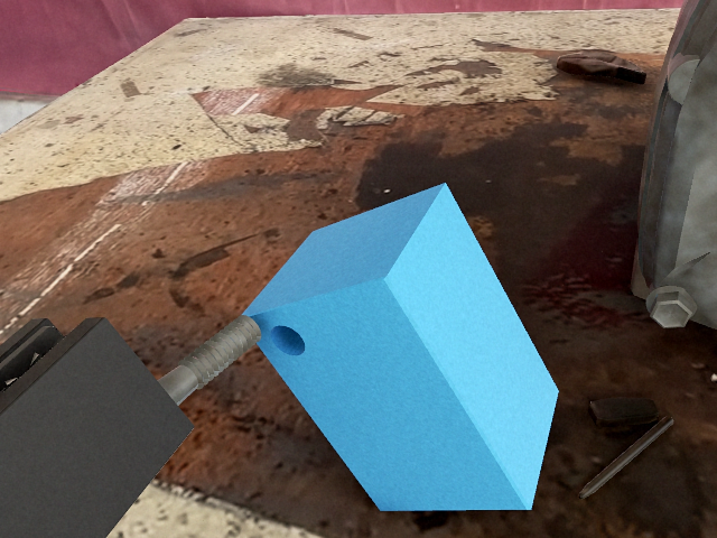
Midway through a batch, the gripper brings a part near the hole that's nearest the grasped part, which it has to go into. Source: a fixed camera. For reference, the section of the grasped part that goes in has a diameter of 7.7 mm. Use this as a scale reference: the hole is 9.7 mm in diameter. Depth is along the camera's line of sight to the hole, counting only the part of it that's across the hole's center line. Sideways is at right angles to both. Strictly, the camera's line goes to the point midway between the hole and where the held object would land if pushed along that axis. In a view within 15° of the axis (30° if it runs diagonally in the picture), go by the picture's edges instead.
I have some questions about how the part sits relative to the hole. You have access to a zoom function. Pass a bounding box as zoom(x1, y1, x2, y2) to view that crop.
zoom(180, 250, 380, 450)
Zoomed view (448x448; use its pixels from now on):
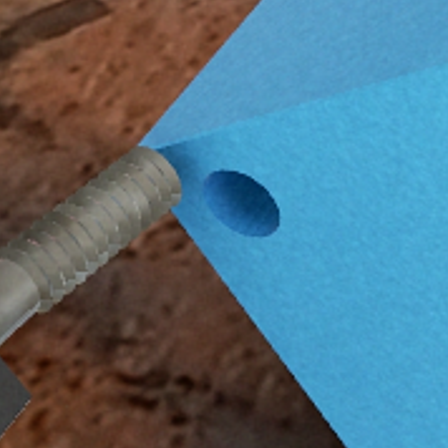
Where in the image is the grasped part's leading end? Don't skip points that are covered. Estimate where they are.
(154, 176)
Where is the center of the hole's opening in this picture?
(241, 204)
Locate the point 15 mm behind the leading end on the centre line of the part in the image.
(54, 255)
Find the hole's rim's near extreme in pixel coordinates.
(259, 182)
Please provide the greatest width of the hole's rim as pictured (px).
88
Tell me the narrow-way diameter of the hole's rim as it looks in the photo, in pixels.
54
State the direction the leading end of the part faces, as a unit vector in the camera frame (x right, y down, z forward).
[0.55, -0.46, 0.70]
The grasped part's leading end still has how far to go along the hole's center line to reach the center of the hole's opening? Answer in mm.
4.9 mm
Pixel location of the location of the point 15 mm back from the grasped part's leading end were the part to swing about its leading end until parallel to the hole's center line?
(76, 271)
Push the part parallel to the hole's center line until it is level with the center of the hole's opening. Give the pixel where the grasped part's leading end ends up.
(177, 148)
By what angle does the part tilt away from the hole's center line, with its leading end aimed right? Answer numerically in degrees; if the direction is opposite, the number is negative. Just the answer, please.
10.6
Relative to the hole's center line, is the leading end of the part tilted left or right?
Right
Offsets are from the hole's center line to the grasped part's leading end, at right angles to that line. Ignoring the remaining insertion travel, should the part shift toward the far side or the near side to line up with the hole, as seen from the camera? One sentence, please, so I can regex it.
It should shift toward the far side.
